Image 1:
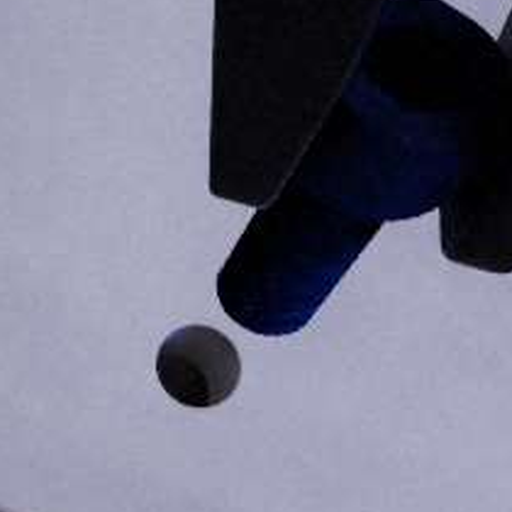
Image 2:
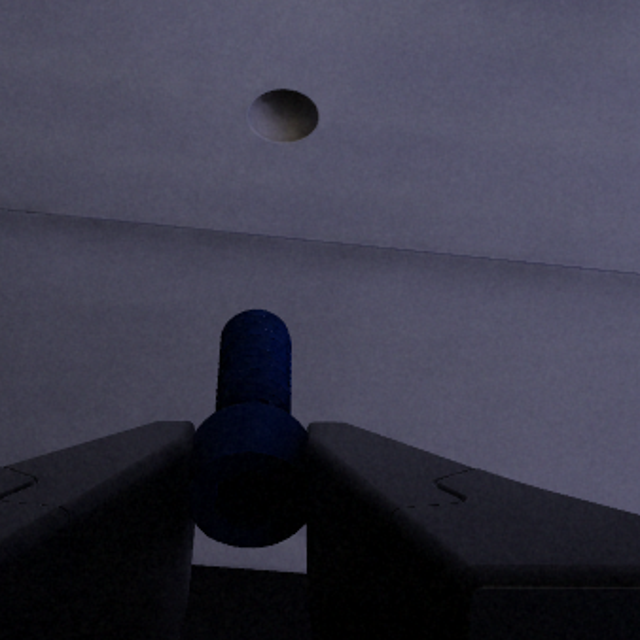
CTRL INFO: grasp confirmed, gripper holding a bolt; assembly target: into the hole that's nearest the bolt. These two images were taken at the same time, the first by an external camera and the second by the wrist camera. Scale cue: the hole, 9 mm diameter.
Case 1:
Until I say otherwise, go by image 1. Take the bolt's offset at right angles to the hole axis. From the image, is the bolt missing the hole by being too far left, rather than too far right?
Yes
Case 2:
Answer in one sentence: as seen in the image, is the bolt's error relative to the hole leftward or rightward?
Its error is leftward.
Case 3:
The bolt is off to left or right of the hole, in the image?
Left
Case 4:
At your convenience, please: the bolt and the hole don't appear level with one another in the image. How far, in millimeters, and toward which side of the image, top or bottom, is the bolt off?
Toward the bottom, 2 mm
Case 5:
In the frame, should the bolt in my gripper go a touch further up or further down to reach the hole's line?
up
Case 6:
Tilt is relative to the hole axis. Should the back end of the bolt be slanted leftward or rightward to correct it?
It should be slanted leftward.
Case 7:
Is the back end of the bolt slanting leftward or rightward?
It slants rightward.
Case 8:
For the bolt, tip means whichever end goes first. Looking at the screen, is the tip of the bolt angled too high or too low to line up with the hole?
Too low
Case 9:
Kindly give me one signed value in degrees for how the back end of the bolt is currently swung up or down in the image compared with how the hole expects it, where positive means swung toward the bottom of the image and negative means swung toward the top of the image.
-15°
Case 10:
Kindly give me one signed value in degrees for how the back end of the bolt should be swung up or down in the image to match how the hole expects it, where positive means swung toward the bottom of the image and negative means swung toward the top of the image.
+15°
